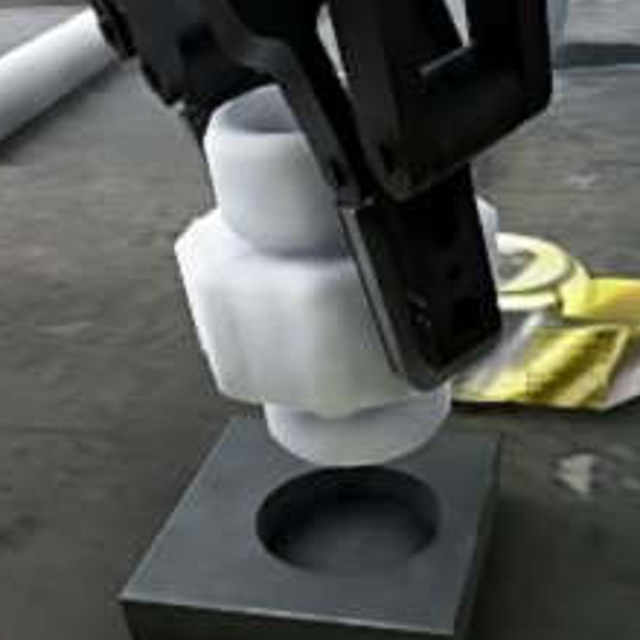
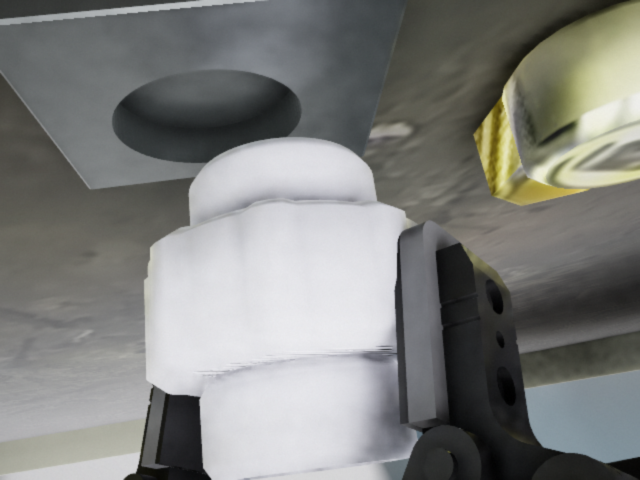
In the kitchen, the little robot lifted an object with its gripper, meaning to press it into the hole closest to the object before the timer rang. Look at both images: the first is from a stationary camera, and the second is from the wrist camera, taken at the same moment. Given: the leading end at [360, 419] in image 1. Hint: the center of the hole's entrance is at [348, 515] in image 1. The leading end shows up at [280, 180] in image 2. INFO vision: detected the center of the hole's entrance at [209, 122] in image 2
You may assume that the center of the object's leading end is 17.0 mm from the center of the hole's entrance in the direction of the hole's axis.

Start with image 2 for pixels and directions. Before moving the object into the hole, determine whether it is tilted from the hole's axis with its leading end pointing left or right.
Right
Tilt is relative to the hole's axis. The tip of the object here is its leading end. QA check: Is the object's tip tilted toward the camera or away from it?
The tip is tilted 4° away from the camera.
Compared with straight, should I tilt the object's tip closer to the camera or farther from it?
Closer to the camera.
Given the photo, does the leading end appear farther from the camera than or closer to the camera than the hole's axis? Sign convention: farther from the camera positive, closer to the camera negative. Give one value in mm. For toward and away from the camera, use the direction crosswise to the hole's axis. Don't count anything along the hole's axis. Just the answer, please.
+0.5
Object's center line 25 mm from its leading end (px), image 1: [345, 315]
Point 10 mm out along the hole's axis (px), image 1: [345, 479]
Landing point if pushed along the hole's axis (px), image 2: [271, 116]
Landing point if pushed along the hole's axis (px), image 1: [364, 481]
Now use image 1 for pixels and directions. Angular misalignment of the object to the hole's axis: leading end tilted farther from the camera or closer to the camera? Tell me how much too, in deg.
1° farther
